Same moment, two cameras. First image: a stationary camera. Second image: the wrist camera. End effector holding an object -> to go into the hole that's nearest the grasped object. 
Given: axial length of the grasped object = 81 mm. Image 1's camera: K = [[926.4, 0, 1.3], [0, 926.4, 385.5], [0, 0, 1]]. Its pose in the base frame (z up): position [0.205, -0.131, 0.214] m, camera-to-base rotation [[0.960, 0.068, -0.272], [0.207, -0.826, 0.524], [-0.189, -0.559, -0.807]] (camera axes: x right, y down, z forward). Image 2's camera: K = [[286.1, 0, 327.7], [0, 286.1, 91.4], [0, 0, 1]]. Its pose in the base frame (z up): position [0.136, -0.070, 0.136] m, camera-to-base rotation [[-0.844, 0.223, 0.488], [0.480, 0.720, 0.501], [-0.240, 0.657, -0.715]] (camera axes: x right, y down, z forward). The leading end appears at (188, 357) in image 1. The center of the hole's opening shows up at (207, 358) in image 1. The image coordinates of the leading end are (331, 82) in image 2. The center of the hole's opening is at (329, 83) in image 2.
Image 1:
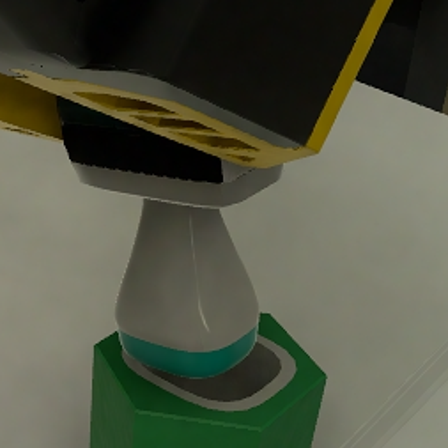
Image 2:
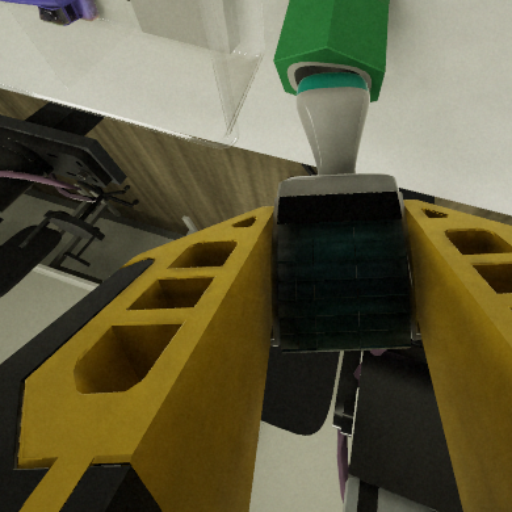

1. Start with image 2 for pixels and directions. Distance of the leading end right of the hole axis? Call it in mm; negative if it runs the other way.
1
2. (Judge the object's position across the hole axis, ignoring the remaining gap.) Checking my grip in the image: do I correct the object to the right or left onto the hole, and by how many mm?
Left, 1 mm
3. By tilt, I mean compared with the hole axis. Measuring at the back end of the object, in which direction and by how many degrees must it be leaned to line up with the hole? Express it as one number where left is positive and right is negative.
+10°
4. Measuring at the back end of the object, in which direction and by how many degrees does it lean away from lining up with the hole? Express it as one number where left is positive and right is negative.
-10°
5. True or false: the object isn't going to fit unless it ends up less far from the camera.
False
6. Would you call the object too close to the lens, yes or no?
Yes
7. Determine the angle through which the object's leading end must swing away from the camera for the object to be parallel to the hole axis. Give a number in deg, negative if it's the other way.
-1
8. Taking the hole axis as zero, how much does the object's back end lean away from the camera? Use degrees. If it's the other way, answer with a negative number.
-1
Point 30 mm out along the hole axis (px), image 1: (224, 232)
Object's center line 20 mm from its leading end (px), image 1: (182, 269)
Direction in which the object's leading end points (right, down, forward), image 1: [0.15, 0.85, 0.50]
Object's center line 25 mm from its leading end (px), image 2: (335, 143)
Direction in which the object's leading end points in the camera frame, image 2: [-0.04, -0.88, 0.48]
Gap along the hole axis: 2 mm
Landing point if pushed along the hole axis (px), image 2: (332, 77)
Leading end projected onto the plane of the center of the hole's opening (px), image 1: (187, 365)
